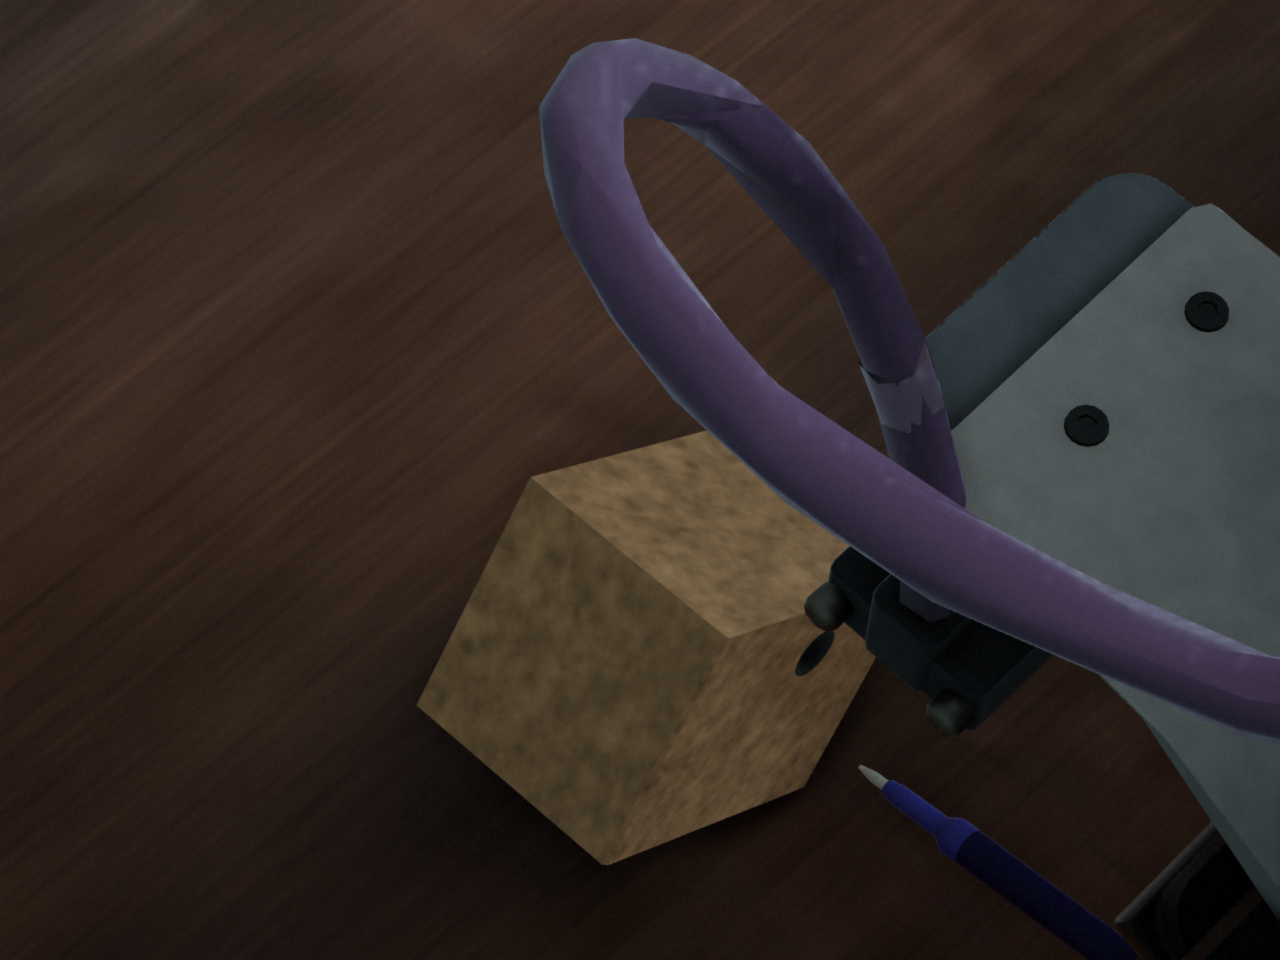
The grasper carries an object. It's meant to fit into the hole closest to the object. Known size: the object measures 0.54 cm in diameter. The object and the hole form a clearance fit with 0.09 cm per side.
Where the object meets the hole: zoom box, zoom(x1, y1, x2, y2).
zoom(590, 570, 980, 960)
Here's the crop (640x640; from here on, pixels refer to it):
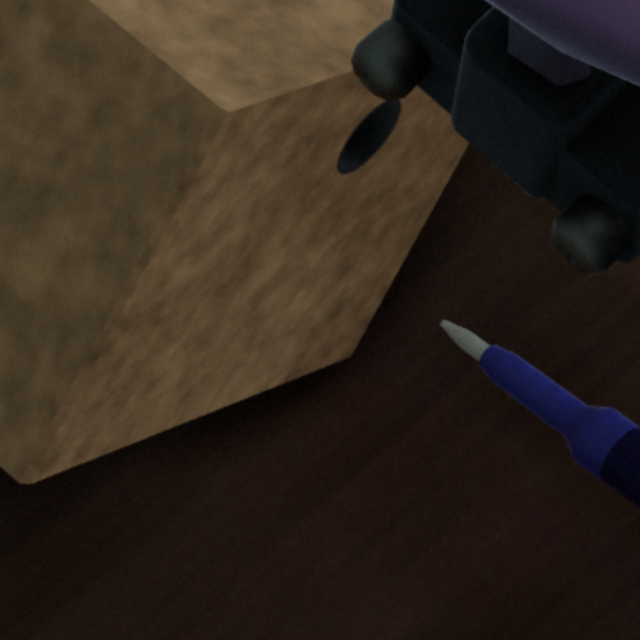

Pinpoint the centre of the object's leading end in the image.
(442, 322)

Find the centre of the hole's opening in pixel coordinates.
(369, 136)

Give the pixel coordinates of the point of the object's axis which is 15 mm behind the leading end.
(576, 421)

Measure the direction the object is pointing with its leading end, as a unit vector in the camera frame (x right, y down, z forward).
[-0.71, -0.51, 0.49]

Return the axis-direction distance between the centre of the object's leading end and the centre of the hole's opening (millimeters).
17

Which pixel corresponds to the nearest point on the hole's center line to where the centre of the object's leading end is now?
(519, 258)

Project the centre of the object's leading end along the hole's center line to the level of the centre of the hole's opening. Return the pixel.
(292, 199)

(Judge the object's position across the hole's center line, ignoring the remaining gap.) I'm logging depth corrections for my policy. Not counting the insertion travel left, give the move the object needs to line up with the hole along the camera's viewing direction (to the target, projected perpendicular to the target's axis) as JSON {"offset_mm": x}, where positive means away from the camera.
{"offset_mm": 5}

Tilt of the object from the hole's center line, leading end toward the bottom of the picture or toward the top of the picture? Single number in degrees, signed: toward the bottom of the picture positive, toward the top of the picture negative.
3

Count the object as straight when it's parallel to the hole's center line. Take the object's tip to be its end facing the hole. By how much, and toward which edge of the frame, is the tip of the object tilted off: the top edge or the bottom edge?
3° toward the bottom edge

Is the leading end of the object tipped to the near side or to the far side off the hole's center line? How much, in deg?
7° to the far side

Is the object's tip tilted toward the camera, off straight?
No.

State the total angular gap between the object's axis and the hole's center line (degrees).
7
